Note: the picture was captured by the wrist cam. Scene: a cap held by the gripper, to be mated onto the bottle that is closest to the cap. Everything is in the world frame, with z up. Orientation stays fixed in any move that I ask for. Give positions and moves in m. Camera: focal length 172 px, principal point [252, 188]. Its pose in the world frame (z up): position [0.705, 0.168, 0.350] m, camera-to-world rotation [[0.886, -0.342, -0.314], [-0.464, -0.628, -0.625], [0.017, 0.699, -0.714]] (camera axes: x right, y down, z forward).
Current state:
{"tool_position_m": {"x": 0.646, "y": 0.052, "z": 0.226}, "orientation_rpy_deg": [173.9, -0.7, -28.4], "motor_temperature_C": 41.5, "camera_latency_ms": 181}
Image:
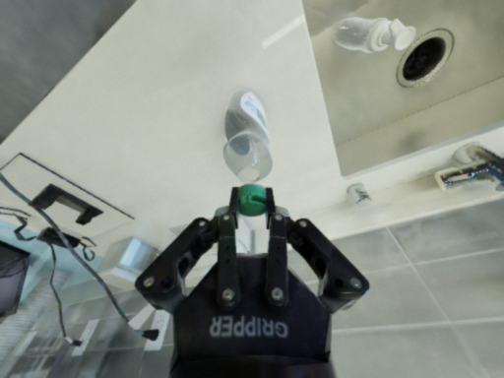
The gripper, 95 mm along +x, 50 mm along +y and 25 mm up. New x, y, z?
{"x": 0.741, "y": 0.102, "z": 0.251}
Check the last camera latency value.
181 ms
